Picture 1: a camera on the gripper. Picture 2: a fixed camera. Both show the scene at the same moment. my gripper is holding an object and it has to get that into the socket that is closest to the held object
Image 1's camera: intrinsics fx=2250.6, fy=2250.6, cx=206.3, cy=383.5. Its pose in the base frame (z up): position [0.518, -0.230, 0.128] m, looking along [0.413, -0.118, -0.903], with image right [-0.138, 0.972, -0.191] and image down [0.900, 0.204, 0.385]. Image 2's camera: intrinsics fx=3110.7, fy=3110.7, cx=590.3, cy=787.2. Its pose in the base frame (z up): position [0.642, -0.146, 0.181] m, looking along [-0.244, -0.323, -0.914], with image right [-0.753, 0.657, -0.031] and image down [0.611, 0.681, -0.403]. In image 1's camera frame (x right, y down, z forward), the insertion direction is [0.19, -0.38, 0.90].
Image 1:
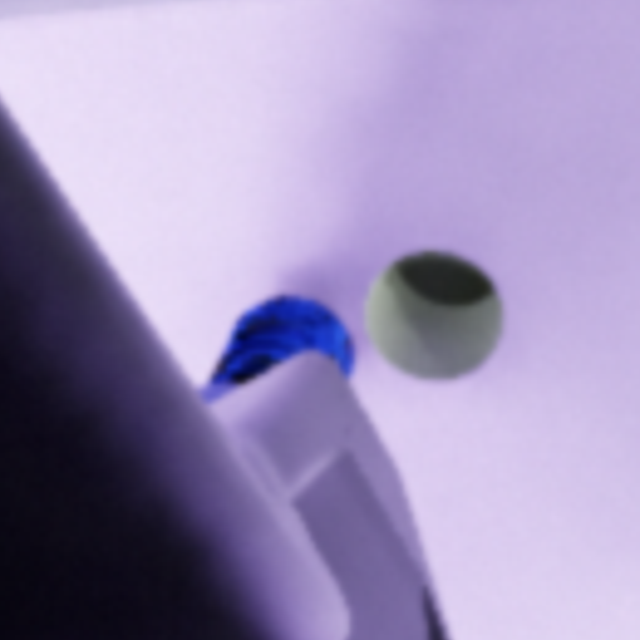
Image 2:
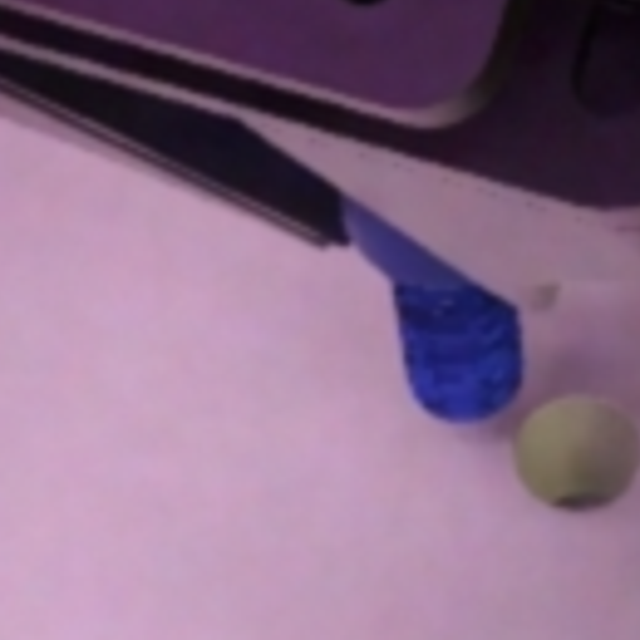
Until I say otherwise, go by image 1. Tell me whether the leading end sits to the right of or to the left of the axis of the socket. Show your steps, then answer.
Leading end at (292, 352), socket at (434, 317)
Gap along the axis ≈ 3.7 mm
Pushed straight in, it lands at (301, 331)
Its miss has a component of 120.7 px left
Scale that way ≈ 15.04 px/mm
Offset = 120.7 / 15.04 = 8.0 mm
Answer: Left
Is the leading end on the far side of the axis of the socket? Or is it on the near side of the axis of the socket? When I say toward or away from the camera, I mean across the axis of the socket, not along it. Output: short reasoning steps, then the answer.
Image 1: leading end at (292, 352), socket at (434, 317)
Image 2: leading end at (465, 372), socket at (578, 452)
Let g be the gap along the axis, d the offset away from image 1's camera, and s the offset to the right in image 1
s ≈ -8.0 mm
In image 1 it looks 4.7 mm out along the axis: 0.37 g + 0.93 d + 0.07 s = 4.7
In image 2 it looks 6.2 mm out along the axis: 0.5 g - 0.43 d - 0.75 s = 6.2
Solving: g = 3.9 mm, d = 4.1 mm
Answer: Far side
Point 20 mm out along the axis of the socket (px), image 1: (399, 440)
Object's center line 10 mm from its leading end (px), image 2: (455, 294)
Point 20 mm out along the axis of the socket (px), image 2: (567, 297)
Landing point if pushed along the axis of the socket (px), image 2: (469, 399)
